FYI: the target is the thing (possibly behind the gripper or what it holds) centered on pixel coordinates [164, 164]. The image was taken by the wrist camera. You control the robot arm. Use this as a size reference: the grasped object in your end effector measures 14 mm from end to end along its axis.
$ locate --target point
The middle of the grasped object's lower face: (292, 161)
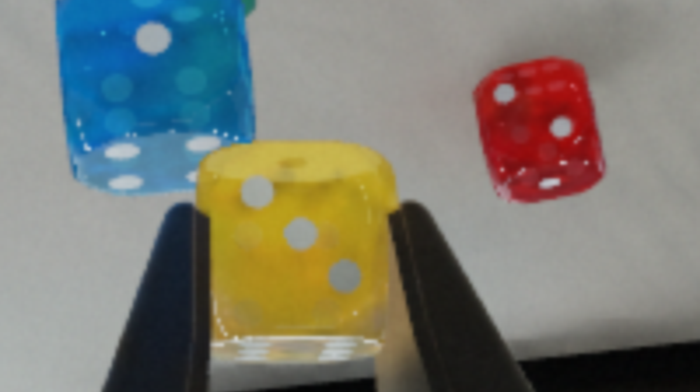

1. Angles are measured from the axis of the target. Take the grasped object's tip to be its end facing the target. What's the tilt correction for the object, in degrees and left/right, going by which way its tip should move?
6° left
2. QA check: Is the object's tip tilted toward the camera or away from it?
The tip is tilted 8° toward the camera.
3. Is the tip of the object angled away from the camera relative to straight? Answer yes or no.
no
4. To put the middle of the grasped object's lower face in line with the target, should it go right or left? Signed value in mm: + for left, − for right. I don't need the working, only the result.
+9
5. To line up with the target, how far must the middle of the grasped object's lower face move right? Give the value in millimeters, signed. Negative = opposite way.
-9
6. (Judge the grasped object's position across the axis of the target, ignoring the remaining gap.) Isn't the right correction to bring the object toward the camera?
No
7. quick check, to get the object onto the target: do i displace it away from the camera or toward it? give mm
away from the camera, 3 mm
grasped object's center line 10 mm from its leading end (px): (294, 295)
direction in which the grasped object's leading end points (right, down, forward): [-0.02, -0.97, 0.26]
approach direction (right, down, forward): [-0.14, -0.91, 0.39]
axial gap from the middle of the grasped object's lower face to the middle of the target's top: 2 mm
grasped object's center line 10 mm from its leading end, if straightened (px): (309, 289)
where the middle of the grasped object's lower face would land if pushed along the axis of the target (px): (288, 132)
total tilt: 10 deg
